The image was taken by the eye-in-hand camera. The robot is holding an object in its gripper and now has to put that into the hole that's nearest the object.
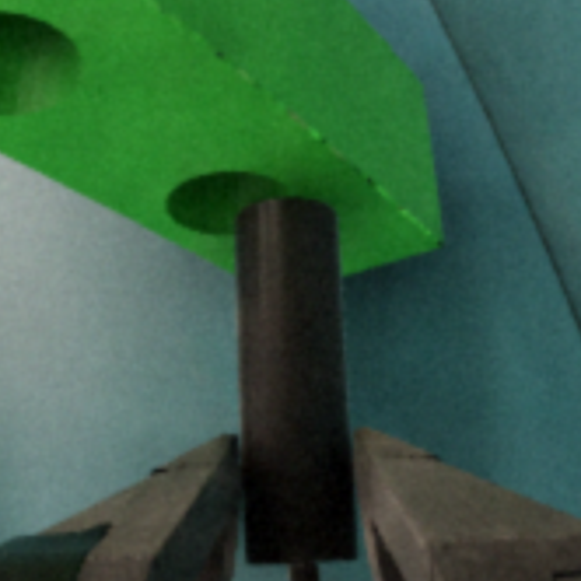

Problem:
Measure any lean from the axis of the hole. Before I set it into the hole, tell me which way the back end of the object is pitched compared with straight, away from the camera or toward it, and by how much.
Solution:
Away from the camera by 5.5°
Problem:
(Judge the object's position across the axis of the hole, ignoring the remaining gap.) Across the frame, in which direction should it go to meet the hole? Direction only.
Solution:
left
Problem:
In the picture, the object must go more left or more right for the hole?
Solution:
More left
